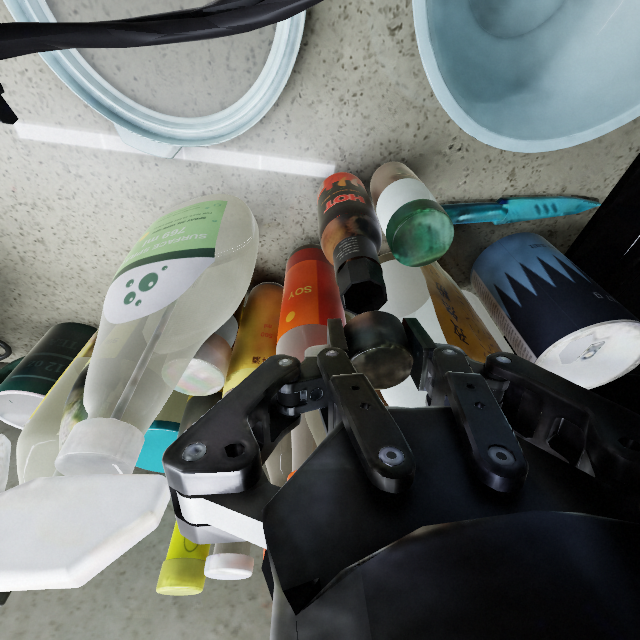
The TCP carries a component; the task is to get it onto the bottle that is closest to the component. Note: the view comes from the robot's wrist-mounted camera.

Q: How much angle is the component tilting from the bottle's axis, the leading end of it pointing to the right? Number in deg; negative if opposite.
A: 0
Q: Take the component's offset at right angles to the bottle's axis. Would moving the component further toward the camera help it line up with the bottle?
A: Yes
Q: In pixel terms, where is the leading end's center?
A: (372, 334)
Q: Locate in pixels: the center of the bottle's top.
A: (364, 298)
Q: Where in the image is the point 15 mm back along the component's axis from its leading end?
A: (376, 355)
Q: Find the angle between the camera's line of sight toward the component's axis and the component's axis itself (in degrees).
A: 44 degrees
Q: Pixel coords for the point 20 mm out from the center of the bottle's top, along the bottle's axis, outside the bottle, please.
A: (369, 321)
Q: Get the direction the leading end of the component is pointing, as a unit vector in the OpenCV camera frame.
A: [-0.02, -0.65, 0.76]
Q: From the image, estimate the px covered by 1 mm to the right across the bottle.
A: 1.7
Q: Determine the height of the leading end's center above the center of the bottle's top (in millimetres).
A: 23.4 mm
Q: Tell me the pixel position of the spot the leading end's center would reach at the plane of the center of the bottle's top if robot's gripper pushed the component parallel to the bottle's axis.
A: (366, 306)
